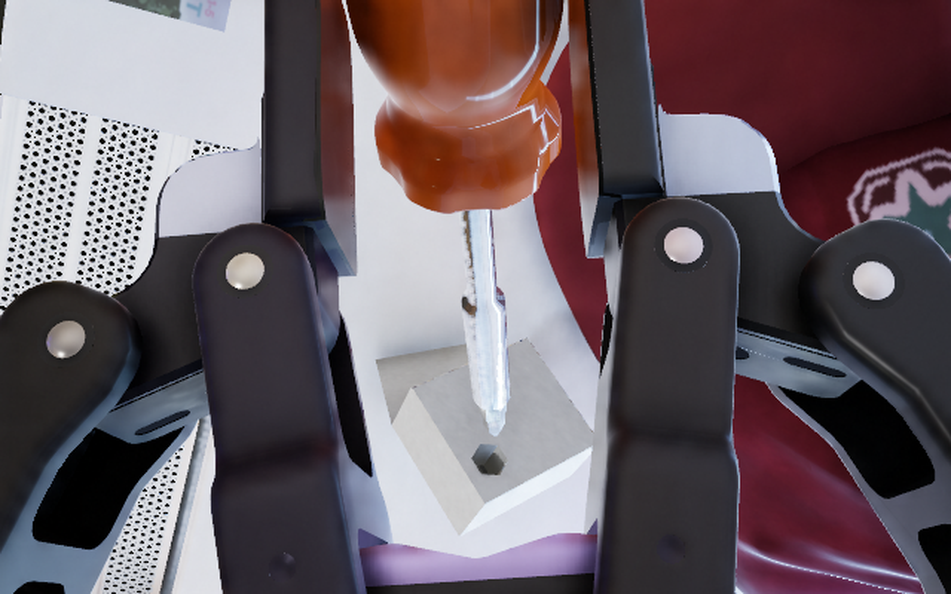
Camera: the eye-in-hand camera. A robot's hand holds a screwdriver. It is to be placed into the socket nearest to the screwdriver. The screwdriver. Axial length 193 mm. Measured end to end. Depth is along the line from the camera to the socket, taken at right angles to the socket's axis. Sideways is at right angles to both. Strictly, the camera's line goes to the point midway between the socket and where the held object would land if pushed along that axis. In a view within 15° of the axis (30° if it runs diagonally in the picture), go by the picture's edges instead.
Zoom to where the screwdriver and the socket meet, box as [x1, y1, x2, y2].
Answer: [420, 320, 610, 510]
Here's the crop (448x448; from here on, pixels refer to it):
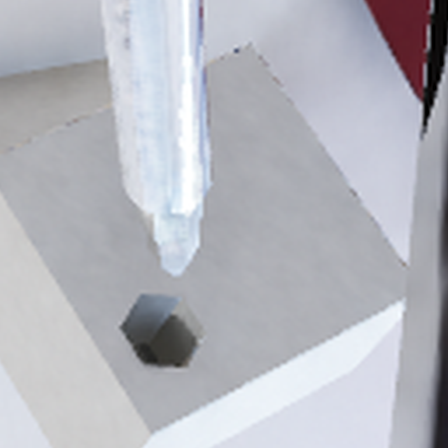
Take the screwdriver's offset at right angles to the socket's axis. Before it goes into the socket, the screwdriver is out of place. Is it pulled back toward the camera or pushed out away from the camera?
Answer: Pulled back
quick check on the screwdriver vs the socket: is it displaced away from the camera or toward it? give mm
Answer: toward the camera, 3.0 mm
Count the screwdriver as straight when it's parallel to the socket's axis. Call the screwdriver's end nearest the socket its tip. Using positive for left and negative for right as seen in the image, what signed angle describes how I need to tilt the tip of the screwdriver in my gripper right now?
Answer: 16°
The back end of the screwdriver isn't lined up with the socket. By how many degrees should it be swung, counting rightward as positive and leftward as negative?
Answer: +16°
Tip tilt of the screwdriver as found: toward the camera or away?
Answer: As found, the tip is tilted 12° away from the camera.
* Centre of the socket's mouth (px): (163, 330)
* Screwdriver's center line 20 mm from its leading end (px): (167, 183)
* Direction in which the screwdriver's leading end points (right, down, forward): [0.06, 0.55, 0.83]
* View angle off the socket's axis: 31°
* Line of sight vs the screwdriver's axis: 26°
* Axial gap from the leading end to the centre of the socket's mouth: 16.9 mm
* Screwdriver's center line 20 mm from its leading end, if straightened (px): (236, 183)
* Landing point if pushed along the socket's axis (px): (129, 334)
